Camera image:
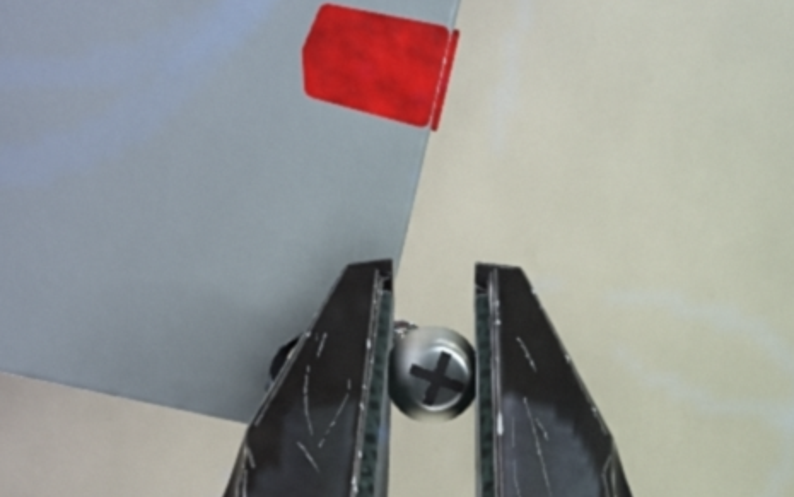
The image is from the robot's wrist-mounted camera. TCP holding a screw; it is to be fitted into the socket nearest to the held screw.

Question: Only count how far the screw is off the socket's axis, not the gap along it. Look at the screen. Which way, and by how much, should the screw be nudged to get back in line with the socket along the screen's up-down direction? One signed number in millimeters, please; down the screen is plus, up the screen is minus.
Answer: +3.5 mm
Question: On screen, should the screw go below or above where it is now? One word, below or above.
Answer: below
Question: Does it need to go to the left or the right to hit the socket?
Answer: left
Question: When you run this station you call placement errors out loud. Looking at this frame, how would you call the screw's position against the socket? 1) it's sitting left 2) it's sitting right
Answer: 2
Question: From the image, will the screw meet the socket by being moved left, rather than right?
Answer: Yes
